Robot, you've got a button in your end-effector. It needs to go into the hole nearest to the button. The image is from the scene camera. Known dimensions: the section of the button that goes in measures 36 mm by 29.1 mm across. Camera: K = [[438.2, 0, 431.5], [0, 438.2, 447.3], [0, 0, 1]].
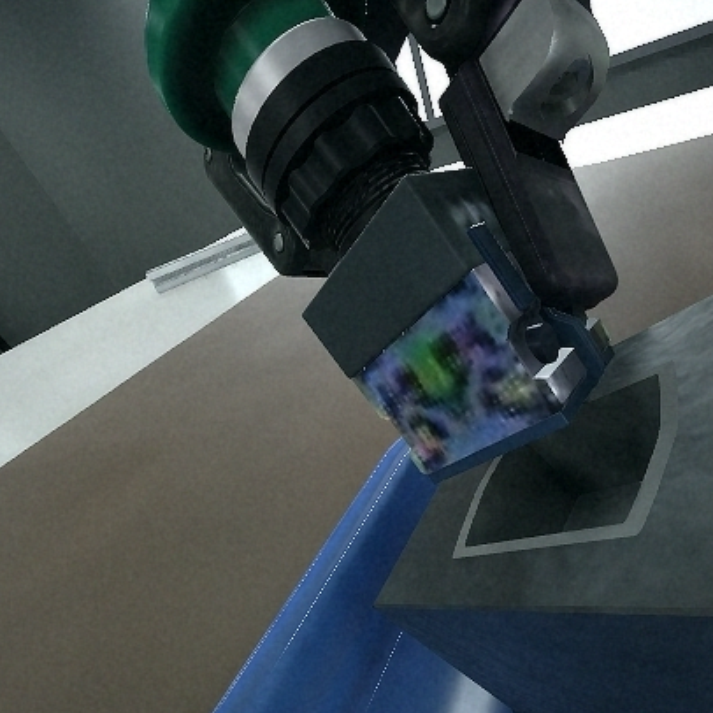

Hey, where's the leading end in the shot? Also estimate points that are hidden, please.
(524, 420)
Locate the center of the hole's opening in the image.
(555, 465)
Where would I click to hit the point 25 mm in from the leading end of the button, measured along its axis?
(445, 306)
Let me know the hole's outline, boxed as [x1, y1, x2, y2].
[456, 367, 671, 548]
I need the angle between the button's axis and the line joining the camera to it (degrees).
78
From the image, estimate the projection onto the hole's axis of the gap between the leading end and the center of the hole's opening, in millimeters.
10.5
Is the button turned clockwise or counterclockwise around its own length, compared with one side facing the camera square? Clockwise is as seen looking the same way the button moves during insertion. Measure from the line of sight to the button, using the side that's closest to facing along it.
Clockwise
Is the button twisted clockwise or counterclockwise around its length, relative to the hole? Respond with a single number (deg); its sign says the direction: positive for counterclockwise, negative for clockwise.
+6
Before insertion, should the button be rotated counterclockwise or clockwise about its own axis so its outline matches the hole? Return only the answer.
Clockwise
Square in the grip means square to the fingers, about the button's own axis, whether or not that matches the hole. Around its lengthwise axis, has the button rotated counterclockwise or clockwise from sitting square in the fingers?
Counterclockwise
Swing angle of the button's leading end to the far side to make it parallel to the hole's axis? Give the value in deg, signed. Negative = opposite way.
+11
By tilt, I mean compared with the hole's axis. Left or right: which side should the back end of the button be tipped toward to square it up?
Left
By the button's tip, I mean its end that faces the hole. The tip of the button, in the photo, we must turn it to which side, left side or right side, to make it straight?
right
